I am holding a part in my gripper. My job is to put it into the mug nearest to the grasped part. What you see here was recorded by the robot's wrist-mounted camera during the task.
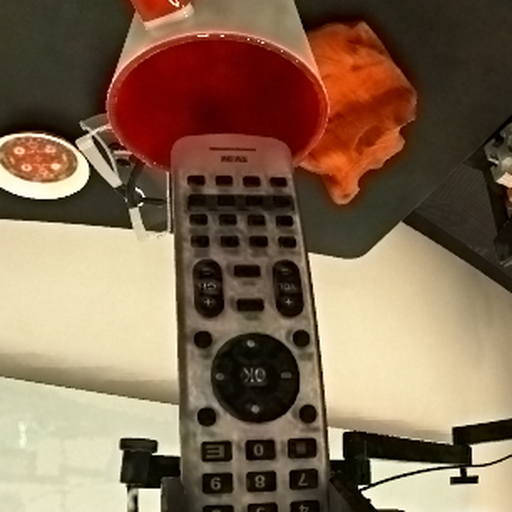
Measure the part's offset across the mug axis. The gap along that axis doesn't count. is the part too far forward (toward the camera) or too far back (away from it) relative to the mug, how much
too far back, 8.6 mm
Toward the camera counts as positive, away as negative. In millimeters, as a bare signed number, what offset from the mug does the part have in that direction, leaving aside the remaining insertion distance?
-8.6
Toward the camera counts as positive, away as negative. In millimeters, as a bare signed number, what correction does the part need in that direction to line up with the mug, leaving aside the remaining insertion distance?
8.6
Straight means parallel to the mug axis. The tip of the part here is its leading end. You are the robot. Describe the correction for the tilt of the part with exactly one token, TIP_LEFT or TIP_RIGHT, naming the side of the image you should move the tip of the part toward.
TIP_RIGHT
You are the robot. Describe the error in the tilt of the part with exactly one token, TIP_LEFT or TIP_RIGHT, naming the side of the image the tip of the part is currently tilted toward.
TIP_LEFT
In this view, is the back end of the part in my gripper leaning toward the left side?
No
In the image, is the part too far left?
No
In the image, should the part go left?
Yes
